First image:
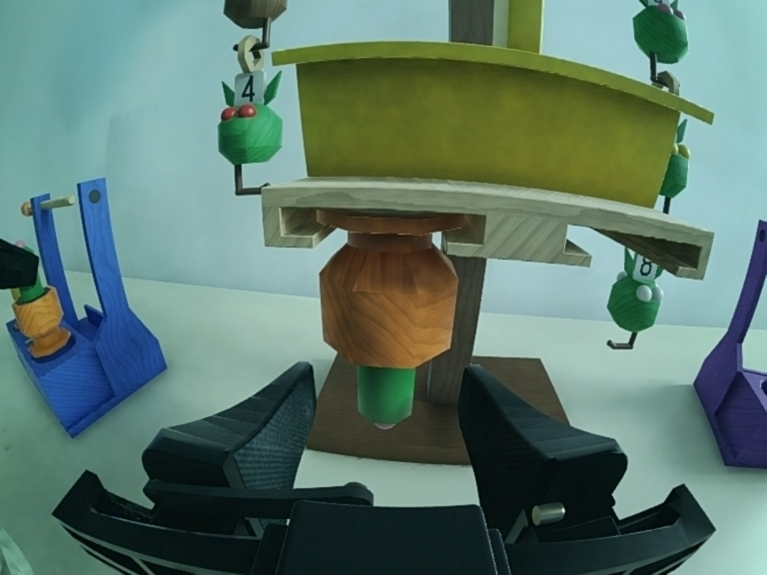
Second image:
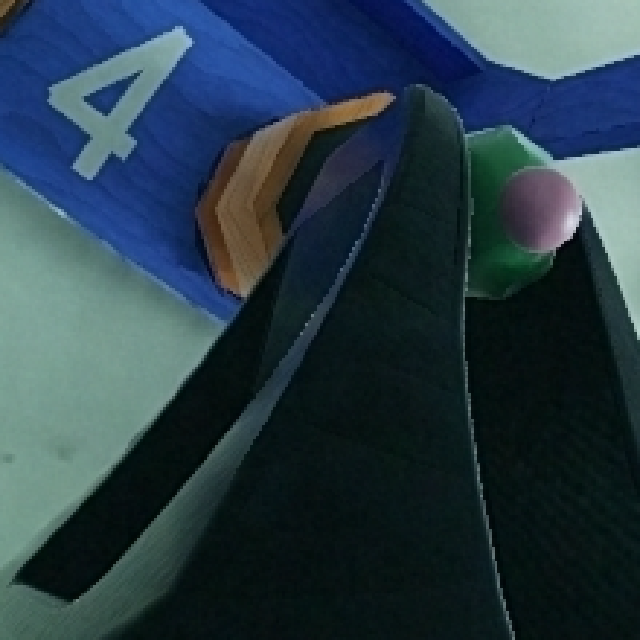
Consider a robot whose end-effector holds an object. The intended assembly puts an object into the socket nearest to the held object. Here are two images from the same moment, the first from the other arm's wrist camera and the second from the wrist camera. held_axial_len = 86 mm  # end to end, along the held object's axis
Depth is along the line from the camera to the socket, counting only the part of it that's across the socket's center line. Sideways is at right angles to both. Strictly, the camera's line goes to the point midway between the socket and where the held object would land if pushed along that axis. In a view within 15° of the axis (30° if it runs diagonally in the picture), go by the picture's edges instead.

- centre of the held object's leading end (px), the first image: (50, 344)
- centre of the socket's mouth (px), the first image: (53, 347)
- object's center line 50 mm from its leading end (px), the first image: (30, 286)
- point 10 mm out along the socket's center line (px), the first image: (49, 336)
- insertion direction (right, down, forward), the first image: [-0.02, 0.92, 0.38]
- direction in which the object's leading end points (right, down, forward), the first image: [-0.02, 0.92, 0.38]
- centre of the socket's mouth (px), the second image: (296, 222)
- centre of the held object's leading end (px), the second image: (289, 221)
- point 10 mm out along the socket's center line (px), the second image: (312, 221)
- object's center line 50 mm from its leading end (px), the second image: (402, 216)
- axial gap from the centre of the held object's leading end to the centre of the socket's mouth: 3.2 mm
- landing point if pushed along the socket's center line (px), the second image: (284, 221)
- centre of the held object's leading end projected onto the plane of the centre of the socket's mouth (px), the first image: (51, 347)
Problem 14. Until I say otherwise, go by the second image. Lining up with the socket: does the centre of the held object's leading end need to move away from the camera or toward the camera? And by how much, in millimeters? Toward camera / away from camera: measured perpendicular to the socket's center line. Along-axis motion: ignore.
away, 2.9 mm
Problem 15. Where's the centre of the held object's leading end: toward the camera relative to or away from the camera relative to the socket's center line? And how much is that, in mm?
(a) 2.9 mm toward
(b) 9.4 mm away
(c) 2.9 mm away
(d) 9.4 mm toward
a
